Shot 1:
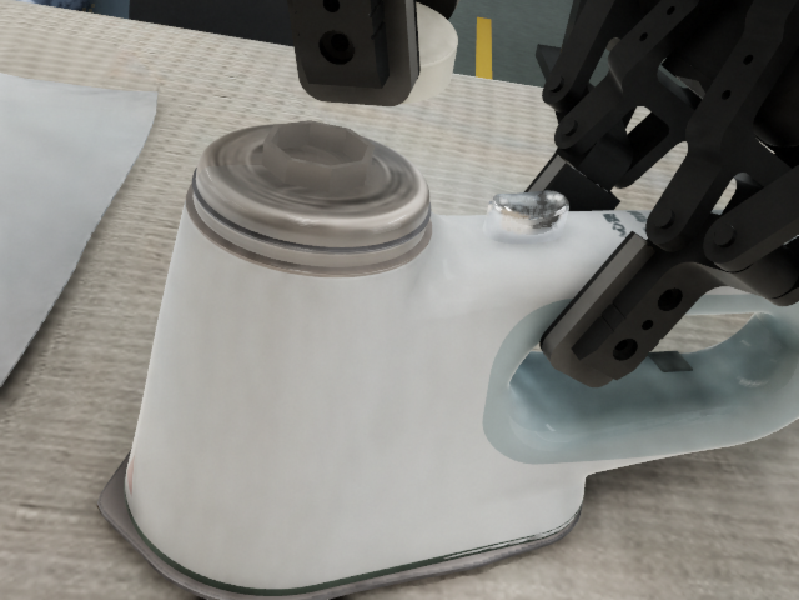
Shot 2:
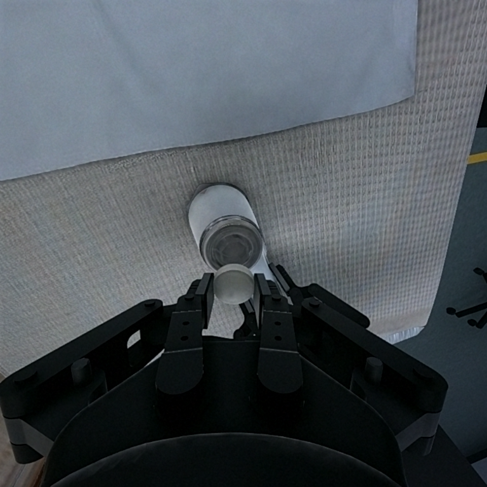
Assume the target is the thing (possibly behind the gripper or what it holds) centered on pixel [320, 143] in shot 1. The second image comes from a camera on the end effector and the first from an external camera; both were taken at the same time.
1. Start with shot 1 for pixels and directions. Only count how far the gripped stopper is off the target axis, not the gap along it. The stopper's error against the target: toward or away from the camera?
Toward

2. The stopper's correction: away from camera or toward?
Away from the camera.

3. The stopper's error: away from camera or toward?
Toward the camera.

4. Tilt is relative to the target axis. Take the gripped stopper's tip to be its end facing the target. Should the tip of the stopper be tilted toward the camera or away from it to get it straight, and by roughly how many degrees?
Toward the camera, 10°

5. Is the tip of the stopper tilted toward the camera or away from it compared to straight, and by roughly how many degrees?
Away from the camera, 10°

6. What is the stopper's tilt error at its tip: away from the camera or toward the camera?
The tip is off by 10° away from the camera.

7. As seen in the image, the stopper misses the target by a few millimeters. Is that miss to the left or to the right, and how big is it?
To the right, 10 mm

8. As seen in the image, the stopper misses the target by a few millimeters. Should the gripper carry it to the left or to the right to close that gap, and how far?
To the left, 10 mm

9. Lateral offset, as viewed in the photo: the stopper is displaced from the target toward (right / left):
Right

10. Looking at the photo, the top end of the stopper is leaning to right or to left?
left
